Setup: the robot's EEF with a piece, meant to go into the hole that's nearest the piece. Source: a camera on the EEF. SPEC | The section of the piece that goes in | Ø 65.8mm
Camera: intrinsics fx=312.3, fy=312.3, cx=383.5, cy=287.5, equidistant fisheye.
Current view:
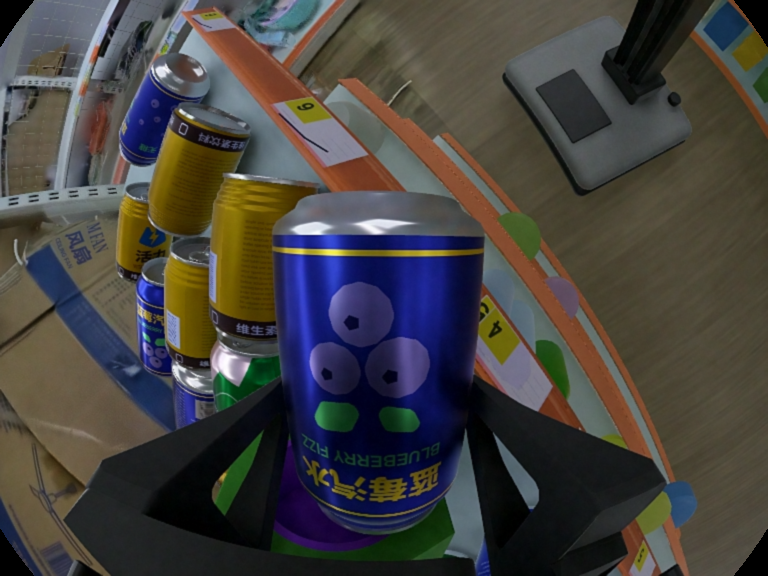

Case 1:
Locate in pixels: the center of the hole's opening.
[332, 483]
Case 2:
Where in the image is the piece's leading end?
[377, 486]
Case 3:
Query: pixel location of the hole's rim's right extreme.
[404, 486]
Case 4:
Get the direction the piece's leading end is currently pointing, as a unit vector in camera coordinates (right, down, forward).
[-0.01, 0.98, 0.19]
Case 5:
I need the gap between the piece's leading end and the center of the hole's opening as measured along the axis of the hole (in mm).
6.7
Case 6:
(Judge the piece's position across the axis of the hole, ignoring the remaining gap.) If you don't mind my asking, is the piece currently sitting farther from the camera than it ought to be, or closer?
closer
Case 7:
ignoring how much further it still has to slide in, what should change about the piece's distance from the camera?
make it farther
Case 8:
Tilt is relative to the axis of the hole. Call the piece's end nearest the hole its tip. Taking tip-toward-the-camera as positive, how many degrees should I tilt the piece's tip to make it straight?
-4 degrees
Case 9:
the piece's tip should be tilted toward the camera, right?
no
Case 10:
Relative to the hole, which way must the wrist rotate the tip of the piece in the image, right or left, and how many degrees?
Left, 4 degrees
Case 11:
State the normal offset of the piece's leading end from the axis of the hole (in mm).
20.8
